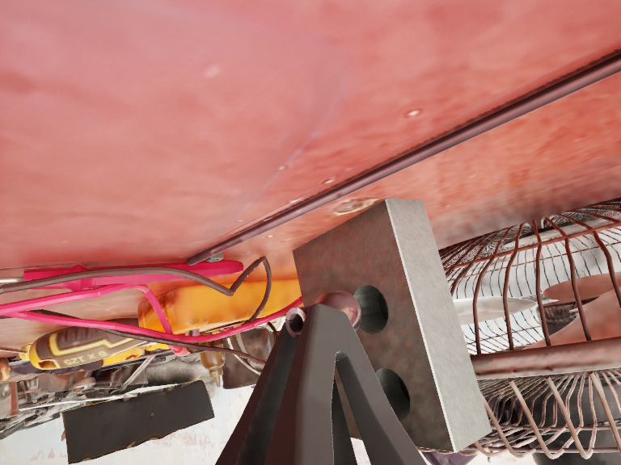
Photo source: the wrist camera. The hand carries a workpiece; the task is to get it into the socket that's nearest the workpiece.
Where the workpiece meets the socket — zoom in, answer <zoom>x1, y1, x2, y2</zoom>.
<zoom>220, 200, 400, 380</zoom>
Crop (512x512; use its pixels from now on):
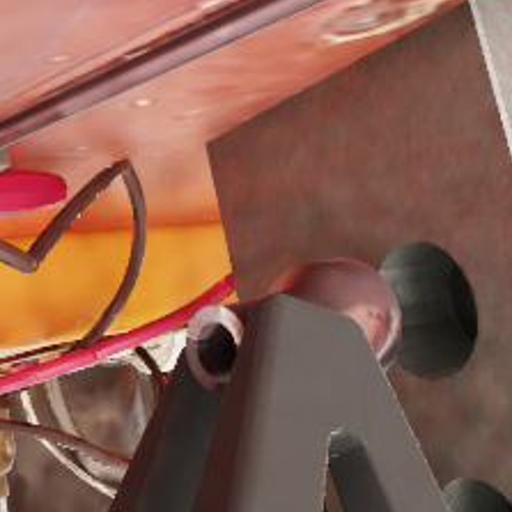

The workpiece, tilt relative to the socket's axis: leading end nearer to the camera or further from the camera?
Further
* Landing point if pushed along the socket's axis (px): (412, 308)
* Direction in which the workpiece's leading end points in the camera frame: [0.69, 0.01, 0.72]
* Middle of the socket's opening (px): (423, 311)
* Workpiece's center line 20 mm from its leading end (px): (246, 342)
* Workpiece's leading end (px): (357, 319)
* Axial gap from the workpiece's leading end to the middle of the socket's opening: 9.5 mm
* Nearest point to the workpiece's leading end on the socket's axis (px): (367, 322)

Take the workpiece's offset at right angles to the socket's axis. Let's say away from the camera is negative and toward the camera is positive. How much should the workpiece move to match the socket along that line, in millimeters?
+1.8 mm
